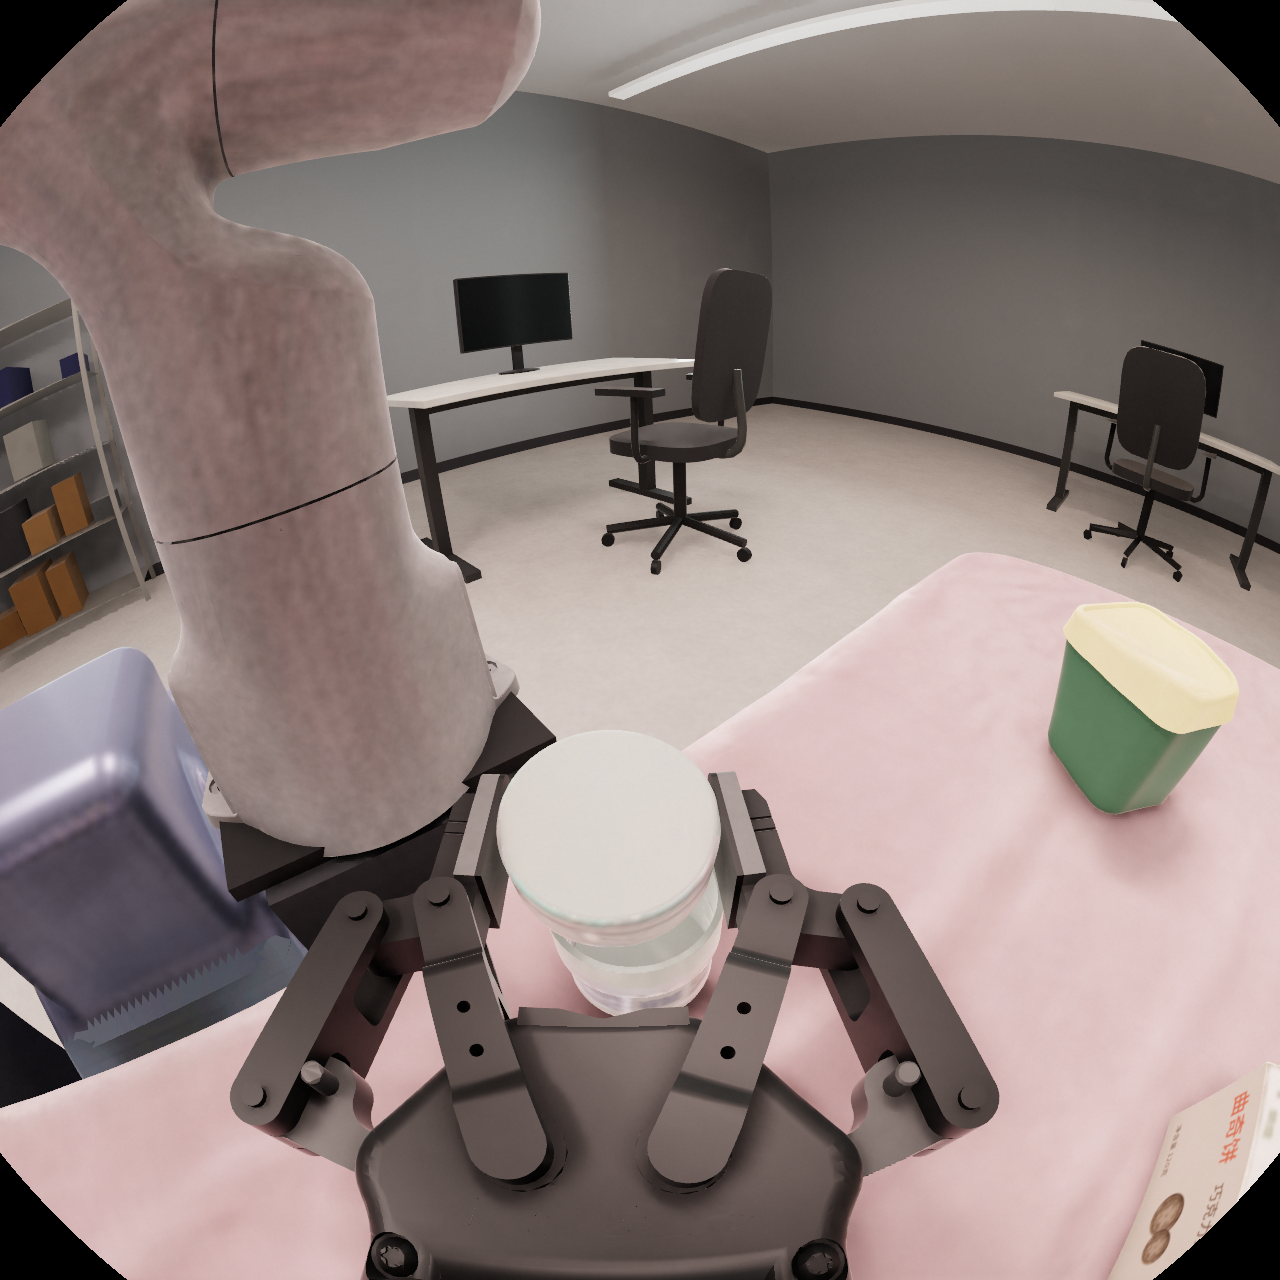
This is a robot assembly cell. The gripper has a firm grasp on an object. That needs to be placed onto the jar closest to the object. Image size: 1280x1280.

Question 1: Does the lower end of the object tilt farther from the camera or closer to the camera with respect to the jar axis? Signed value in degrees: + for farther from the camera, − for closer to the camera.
12

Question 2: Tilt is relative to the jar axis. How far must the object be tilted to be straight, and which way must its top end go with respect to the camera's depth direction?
12 degrees, top end away from the camera

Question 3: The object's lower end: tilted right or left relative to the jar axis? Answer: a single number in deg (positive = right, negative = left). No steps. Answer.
-1

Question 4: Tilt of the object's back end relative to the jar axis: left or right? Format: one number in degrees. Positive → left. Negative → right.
-1

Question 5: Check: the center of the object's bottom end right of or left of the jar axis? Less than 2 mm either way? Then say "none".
left

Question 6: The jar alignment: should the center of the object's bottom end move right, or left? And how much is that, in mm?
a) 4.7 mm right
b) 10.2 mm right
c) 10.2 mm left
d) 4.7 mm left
a

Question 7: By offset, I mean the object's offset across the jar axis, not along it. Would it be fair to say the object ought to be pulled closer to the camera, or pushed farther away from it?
pulled

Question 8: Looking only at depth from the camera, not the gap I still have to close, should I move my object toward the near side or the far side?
Toward the near side.

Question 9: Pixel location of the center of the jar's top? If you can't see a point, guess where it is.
(633, 892)

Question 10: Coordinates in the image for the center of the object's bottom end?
(611, 851)

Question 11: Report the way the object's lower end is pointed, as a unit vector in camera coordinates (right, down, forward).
[0.00, 0.72, 0.69]

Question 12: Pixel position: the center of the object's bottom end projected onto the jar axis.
(630, 868)

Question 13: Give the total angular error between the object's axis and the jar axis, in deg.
12
